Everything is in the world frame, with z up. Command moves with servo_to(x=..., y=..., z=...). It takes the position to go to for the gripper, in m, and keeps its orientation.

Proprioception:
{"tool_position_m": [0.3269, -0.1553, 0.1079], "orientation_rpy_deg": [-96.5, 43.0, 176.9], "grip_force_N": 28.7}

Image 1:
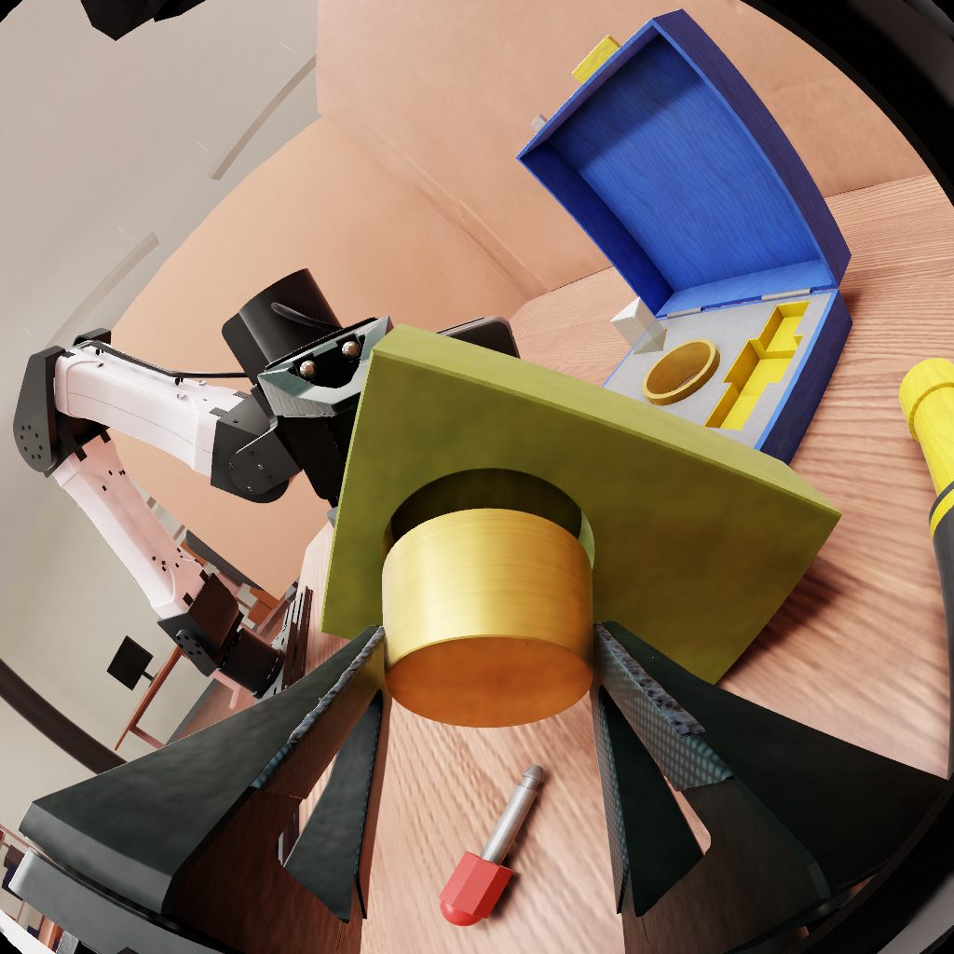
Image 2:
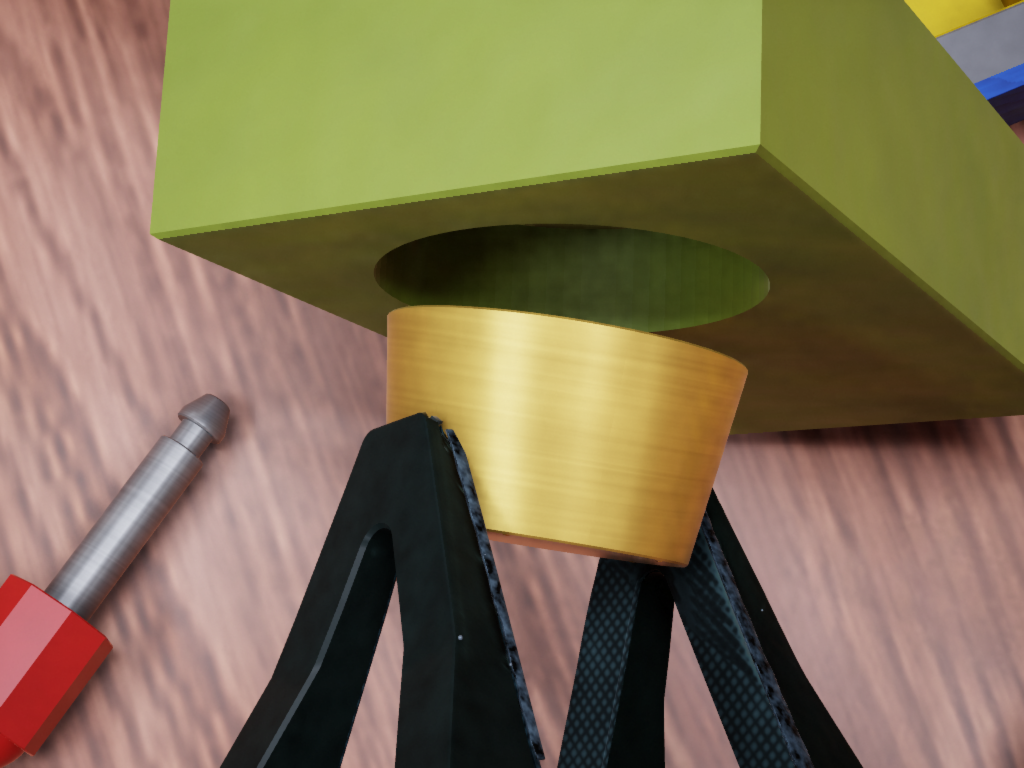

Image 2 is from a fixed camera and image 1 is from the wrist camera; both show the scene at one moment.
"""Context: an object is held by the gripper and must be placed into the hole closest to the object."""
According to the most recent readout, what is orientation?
[-96.5, 43.0, 176.9]

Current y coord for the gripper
-0.1553 m
